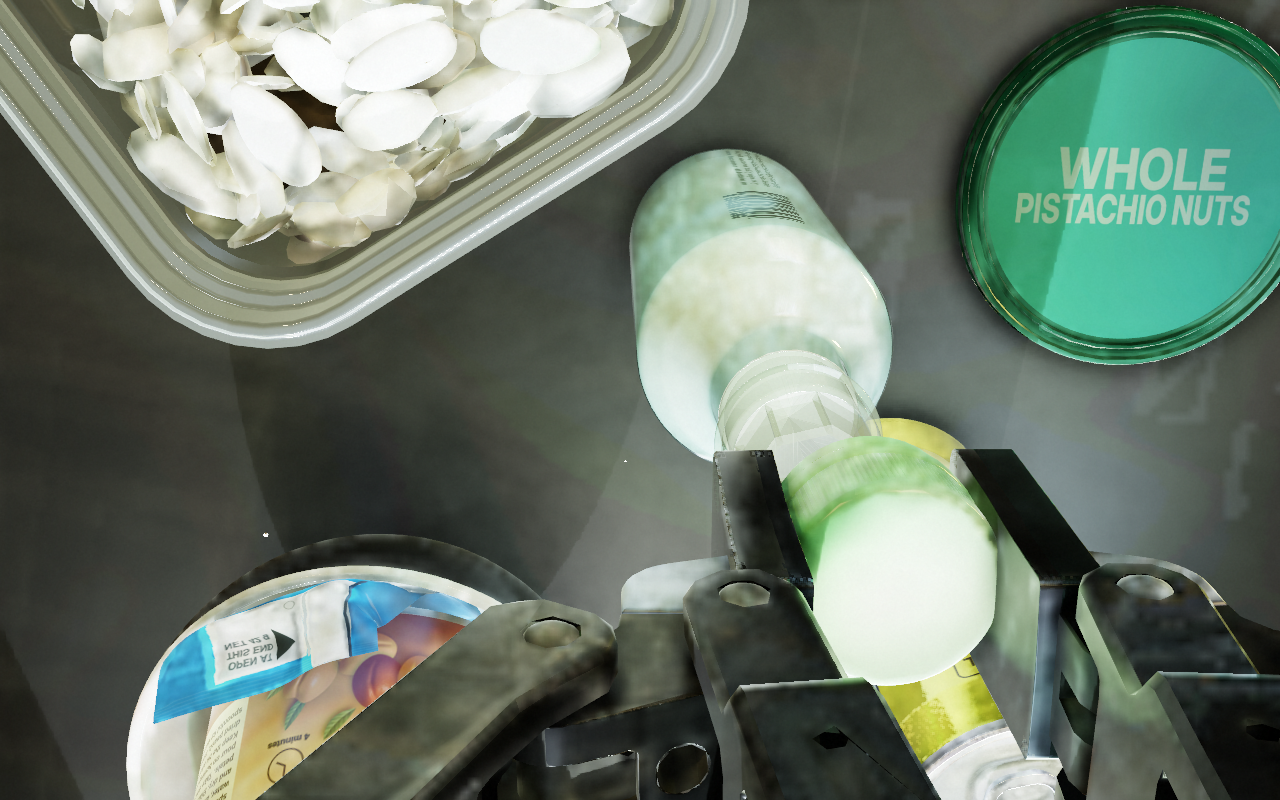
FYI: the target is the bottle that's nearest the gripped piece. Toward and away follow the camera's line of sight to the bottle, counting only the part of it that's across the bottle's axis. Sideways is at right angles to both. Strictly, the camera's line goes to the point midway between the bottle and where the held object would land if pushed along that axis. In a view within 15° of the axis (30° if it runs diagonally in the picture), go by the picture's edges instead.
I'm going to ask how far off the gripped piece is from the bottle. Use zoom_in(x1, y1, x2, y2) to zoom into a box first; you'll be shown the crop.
zoom_in(630, 330, 1020, 720)
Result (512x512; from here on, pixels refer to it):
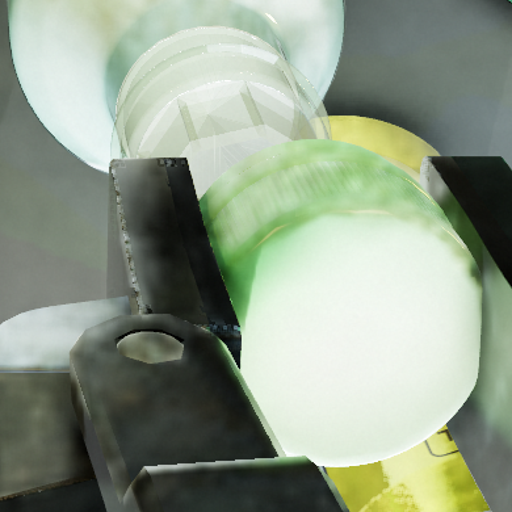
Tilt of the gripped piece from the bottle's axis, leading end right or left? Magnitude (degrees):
left, 2°
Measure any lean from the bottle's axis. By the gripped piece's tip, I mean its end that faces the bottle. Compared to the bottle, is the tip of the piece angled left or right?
Left.
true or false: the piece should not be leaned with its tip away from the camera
true
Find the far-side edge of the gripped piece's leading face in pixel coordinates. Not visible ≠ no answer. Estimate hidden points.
[352, 376]
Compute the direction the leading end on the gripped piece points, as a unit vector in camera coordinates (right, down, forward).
[-0.03, -0.27, 0.96]
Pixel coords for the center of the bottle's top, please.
[244, 214]
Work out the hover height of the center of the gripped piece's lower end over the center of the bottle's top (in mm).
21.9 mm
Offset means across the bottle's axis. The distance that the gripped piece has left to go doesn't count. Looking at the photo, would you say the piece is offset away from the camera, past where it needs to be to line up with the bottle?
No
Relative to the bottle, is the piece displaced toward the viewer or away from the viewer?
Toward the viewer
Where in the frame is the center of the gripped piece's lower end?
[308, 264]
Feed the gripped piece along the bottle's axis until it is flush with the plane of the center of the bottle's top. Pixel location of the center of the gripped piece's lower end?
[271, 177]
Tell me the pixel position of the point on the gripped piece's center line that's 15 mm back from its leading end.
[342, 326]
